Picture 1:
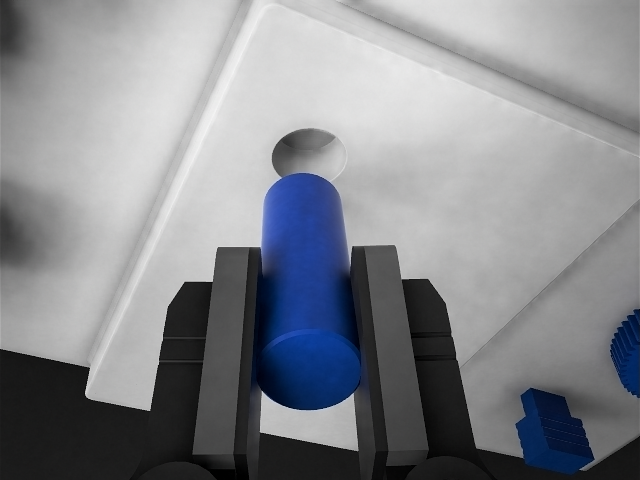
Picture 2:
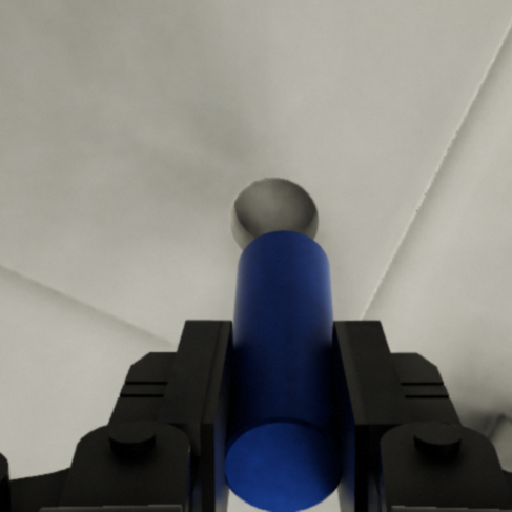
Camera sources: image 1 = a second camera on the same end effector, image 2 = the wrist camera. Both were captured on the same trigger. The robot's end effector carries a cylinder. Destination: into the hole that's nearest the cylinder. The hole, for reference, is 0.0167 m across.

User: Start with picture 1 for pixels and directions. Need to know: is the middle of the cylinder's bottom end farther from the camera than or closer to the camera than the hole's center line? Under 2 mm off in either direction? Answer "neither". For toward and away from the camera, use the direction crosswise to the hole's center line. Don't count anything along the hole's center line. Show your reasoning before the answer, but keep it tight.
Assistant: Picture 1: leading end at (302, 206), hole at (309, 158)
Picture 2: leading end at (283, 269), hole at (273, 220)
Let g be the gap along the axis, d the offset away from picture 1's camera, and s the offset to the right in picture 1
s ≈ -2.0 mm
In picture 1 it looks 9.7 mm out along the axis: 0.64 g + 0.77 d + 0.01 s = 9.7
In picture 2 it looks 8.3 mm out along the axis: 0.27 g - 0.96 d + 0.13 s = 8.3
Solving: g = 19.4 mm, d = -3.5 mm
So: closer

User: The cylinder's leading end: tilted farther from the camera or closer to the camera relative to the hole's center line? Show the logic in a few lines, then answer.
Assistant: If it were straight, the cylinder would be seen about 43° from end-on
It's seen about 30° from end-on
Its rear end leans 43 - 30 = 13° closer to the camera, so its leading end points farther from the camera
So: farther
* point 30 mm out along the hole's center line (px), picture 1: (315, 256)
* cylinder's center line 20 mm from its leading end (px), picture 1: (304, 261)
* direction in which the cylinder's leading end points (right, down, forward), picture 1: [-0.04, -0.54, 0.84]
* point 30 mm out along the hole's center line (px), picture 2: (269, 269)
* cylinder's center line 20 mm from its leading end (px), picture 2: (283, 337)
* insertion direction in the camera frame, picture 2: [0.04, -0.18, 0.98]
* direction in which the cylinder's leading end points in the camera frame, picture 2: [0.03, -0.41, 0.91]
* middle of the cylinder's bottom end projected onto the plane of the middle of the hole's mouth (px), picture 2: (285, 237)
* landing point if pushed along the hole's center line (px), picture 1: (299, 147)
